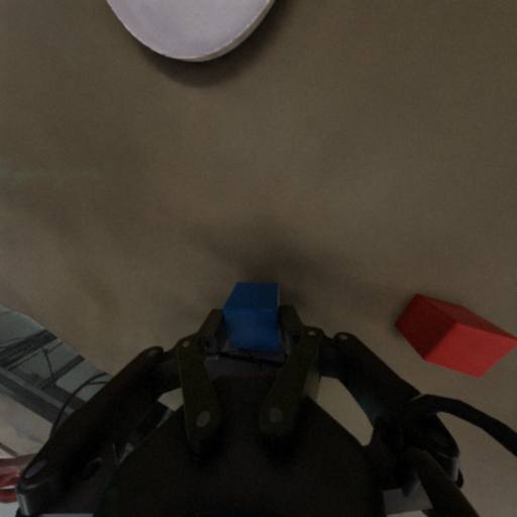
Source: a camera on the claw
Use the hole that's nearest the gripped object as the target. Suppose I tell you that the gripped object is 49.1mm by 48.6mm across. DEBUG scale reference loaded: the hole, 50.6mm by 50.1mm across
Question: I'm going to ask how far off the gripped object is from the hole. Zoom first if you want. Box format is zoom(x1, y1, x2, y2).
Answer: zoom(210, 270, 330, 390)
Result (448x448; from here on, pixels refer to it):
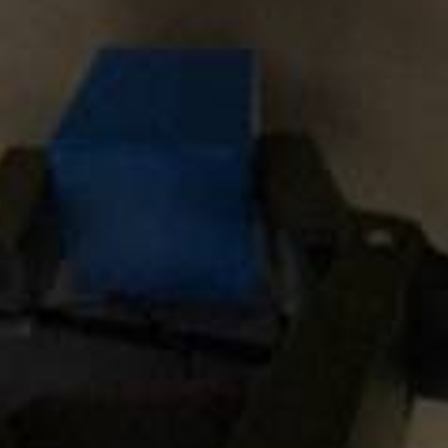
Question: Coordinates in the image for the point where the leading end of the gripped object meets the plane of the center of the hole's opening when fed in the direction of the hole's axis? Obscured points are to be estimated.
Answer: [176, 239]
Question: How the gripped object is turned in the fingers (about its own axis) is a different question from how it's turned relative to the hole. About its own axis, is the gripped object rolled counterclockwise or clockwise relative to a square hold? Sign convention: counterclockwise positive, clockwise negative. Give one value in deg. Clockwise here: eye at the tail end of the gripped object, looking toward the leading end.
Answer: -10.3
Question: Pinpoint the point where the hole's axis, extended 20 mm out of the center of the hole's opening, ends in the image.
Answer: [174, 179]
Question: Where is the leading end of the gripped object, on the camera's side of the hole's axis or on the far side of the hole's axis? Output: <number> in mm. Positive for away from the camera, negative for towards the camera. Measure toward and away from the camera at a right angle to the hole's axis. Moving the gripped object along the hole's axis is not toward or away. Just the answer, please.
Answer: -2.0
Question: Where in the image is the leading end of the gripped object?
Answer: [176, 229]
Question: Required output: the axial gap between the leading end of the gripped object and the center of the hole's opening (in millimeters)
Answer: 3.4 mm
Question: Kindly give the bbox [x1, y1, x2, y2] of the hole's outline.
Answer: [69, 171, 266, 319]
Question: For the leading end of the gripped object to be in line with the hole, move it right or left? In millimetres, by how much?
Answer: Right, 0.5 mm
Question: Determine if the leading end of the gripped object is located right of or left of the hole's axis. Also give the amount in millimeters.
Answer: Left, 0.5 mm
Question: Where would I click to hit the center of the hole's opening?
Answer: [178, 233]
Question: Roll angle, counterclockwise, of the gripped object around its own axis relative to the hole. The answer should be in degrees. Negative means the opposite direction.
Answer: +2.6
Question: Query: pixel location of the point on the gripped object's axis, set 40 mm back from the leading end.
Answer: [165, 118]
